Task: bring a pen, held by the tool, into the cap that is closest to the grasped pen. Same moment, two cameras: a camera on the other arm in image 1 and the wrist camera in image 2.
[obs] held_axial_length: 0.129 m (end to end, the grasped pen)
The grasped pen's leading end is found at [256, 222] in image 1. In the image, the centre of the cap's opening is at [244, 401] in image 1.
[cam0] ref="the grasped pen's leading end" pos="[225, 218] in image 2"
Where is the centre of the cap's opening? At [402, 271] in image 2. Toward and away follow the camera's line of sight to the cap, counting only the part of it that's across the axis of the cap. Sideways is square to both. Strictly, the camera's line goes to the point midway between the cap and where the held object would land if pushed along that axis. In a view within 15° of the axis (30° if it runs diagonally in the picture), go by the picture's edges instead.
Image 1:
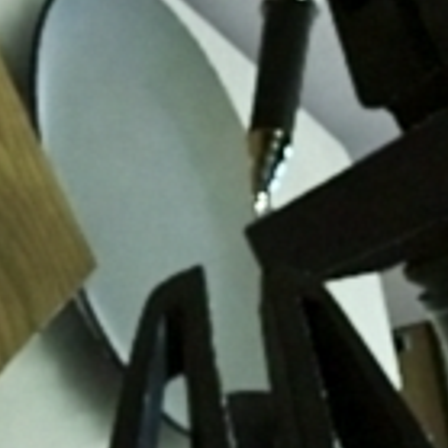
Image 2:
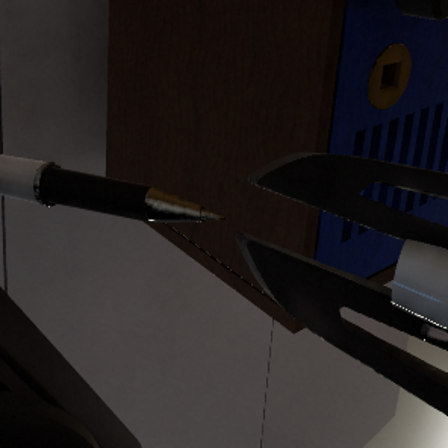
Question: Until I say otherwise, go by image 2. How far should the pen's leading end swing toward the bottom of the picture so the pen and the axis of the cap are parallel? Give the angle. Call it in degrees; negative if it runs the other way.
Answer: 12
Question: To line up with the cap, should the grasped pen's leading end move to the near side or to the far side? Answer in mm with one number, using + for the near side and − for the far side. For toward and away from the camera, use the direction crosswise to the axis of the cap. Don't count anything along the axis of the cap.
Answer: 4
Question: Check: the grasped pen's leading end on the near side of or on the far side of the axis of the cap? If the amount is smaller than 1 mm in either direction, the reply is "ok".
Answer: Far side
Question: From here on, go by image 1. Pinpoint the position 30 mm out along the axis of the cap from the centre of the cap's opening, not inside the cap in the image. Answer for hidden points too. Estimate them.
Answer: [231, 192]
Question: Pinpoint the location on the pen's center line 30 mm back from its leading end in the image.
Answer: [284, 44]
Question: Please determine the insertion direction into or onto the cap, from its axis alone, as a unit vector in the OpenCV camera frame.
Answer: [0.03, 0.89, -0.46]
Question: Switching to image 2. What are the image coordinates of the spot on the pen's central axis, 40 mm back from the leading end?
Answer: [37, 181]
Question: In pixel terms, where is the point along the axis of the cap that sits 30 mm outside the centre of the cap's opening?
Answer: [179, 184]
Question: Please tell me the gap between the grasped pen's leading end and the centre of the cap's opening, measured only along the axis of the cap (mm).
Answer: 23 mm
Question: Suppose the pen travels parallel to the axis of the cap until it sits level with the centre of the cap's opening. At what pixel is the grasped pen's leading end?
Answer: [403, 292]
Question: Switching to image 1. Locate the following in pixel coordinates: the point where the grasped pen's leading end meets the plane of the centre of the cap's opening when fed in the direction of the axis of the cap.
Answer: [269, 390]
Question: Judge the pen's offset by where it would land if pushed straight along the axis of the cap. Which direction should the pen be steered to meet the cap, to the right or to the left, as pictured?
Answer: It should be steered to the left.
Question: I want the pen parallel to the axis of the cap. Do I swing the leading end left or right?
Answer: Right
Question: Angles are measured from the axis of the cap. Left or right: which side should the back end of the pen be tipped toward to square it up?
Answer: Left
